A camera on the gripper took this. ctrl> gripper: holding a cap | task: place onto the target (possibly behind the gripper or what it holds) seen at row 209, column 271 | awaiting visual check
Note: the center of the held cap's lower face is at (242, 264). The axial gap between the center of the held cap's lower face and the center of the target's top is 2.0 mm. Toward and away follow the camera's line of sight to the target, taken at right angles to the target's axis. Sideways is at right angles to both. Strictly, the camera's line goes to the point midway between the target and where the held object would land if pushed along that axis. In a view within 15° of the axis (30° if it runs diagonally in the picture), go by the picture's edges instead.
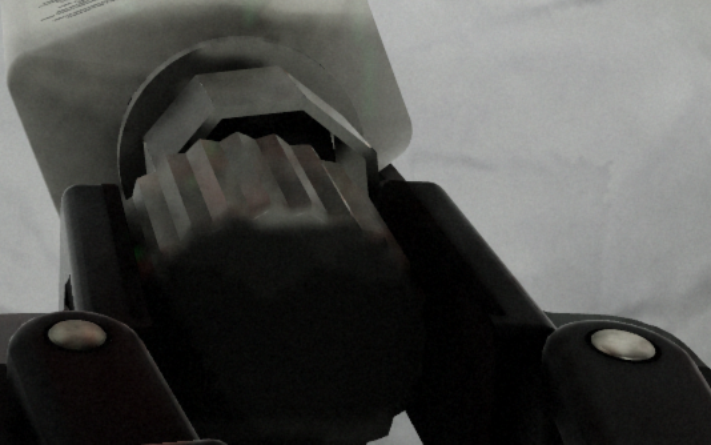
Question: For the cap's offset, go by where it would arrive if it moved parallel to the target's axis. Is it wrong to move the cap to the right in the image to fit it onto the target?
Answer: No
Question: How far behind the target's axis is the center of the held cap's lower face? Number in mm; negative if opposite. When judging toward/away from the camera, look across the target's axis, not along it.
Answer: 3.6
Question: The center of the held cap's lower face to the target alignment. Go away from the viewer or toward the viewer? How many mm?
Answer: 3.6 mm toward
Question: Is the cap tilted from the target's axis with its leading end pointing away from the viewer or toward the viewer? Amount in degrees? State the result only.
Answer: 4.2° toward
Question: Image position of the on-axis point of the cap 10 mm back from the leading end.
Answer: (259, 305)
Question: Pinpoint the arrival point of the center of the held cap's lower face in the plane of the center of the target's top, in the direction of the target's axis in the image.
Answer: (239, 258)
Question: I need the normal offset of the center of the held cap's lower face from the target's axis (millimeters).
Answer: 7.1
